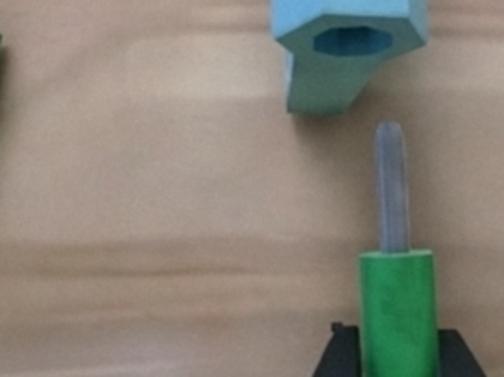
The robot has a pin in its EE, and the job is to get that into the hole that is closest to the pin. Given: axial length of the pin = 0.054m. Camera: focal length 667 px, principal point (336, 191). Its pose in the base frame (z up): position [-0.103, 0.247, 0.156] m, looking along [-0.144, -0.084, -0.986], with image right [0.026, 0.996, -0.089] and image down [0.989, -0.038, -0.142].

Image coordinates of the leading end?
(388, 122)
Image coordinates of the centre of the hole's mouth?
(351, 42)
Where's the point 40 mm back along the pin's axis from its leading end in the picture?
(400, 347)
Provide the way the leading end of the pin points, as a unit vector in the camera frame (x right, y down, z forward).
[-0.05, -1.00, 0.02]
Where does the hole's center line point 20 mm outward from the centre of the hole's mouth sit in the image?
(355, 157)
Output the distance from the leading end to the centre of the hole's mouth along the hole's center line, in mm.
12.4 mm
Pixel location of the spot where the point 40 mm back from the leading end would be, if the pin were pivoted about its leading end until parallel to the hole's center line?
(397, 352)
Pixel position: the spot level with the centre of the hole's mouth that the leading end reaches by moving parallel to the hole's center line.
(386, 56)
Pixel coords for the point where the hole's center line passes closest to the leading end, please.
(353, 113)
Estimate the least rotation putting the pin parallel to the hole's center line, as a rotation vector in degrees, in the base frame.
[0, -7, -1]
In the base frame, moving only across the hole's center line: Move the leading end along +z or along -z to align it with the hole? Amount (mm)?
+z, 7.7 mm
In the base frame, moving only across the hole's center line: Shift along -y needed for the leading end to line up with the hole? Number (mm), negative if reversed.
+5.8
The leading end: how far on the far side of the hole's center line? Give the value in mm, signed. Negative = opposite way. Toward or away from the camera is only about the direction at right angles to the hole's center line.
+7.5
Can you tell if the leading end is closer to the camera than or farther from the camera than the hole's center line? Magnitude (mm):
Farther, 7.5 mm
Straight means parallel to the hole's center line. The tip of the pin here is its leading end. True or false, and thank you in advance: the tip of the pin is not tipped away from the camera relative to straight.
True
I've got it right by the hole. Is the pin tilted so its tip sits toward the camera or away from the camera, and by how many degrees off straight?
Tip toward the camera, 7.1°
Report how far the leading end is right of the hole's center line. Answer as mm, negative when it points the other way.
+6.0
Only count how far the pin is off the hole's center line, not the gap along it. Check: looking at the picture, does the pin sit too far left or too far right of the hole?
Too far right
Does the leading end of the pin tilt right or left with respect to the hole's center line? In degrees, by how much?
Left, 1.0°
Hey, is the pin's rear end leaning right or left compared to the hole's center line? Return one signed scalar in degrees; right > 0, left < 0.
+1.0
